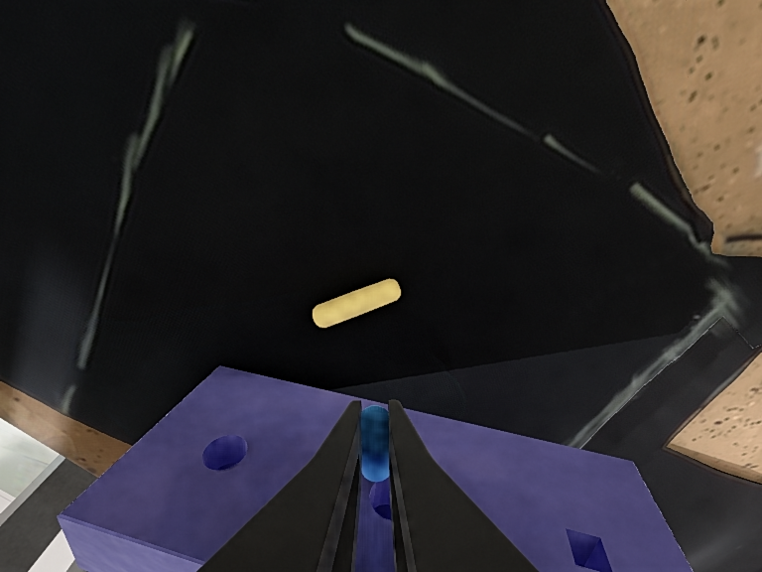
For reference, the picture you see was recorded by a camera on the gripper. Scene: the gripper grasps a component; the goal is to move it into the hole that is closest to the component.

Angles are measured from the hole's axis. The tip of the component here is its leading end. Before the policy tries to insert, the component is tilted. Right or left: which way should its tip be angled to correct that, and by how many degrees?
Left, 7 degrees
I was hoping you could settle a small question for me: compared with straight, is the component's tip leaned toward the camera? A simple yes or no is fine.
No
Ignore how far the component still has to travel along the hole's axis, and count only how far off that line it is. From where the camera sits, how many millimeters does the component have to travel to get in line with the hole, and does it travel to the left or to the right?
6 mm, to the right
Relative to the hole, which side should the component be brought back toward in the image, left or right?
Right
